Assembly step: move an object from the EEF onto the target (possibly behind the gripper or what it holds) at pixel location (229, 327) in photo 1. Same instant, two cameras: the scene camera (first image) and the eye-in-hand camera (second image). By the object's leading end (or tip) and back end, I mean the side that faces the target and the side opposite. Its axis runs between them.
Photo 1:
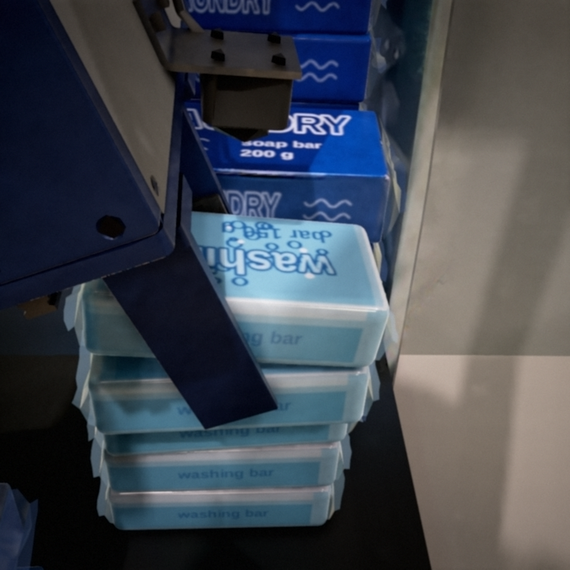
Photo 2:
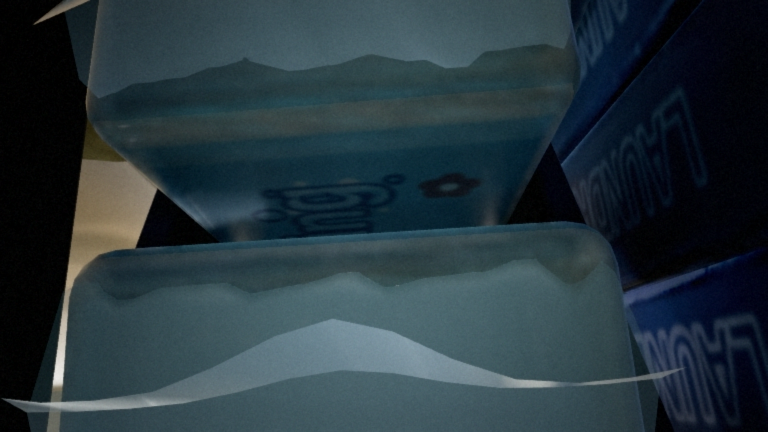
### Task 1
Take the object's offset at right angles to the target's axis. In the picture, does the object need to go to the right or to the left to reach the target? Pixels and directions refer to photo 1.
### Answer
It needs to go to the left.

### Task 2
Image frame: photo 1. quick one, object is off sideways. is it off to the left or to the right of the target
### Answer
to the right

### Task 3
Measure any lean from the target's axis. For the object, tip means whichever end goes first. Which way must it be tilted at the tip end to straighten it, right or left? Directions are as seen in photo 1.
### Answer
right
